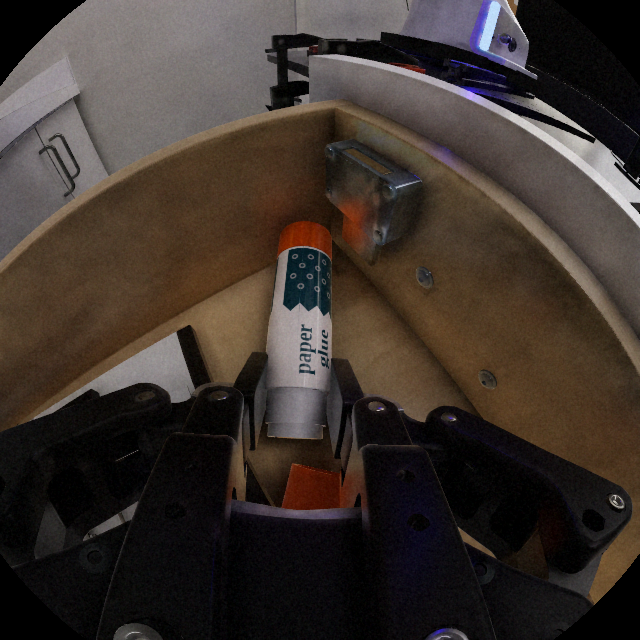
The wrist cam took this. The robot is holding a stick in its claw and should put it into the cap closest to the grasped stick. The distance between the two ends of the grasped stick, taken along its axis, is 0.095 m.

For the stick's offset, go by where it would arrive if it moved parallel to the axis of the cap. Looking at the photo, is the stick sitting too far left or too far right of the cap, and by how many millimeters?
Too far left, 15.3 mm
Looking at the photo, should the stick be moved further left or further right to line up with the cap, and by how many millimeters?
Further right, 15.3 mm
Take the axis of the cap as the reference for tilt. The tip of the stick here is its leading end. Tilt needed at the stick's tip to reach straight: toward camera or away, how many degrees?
Toward, 2.5°
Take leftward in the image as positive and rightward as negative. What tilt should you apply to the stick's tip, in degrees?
12.6°
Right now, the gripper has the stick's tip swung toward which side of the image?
Right
